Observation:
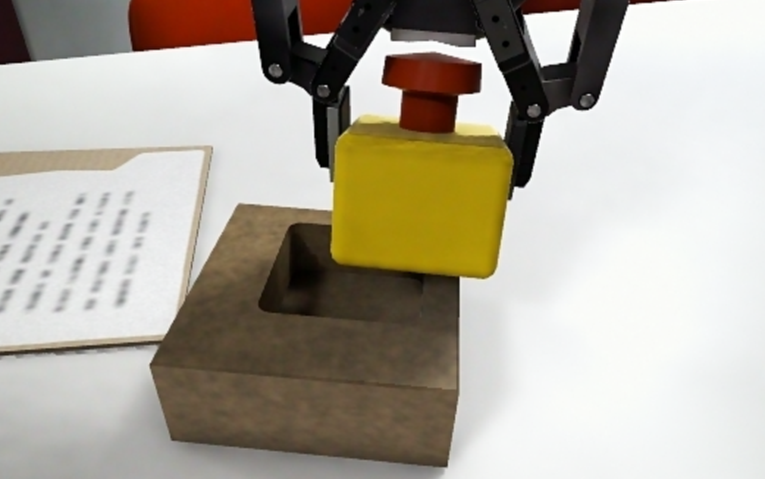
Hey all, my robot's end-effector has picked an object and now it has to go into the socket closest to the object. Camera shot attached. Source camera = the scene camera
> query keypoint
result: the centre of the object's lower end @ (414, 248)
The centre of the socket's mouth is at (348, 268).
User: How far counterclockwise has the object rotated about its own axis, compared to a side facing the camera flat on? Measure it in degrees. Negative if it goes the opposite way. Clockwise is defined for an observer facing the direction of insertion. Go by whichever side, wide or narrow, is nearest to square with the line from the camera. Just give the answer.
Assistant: 0

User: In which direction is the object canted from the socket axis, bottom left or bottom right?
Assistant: left

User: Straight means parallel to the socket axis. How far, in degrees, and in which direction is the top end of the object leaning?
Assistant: 2° to the right

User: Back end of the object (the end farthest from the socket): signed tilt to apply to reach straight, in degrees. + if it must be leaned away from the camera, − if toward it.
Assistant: -16°

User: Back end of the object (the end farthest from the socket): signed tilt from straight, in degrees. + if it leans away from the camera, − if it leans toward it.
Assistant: 16°

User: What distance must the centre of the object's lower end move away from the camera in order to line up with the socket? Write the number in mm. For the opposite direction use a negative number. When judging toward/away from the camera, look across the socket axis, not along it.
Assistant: -5

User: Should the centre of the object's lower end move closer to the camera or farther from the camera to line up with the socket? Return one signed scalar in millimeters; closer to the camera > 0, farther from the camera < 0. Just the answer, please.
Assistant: +5

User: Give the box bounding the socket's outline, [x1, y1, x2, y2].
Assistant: [254, 221, 427, 325]

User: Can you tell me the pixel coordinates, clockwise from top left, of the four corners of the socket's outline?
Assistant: (290, 221), (427, 232), (420, 325), (254, 311)

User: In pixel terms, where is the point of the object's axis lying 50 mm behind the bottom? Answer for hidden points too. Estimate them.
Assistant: (425, 140)

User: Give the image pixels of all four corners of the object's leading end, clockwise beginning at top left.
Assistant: (354, 222), (480, 234), (490, 282), (334, 266)

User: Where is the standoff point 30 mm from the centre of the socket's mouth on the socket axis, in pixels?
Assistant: (348, 213)

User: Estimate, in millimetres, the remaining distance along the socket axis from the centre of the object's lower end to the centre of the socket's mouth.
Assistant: 9 mm

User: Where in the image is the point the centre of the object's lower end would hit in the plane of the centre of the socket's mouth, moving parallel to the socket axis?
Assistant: (413, 264)
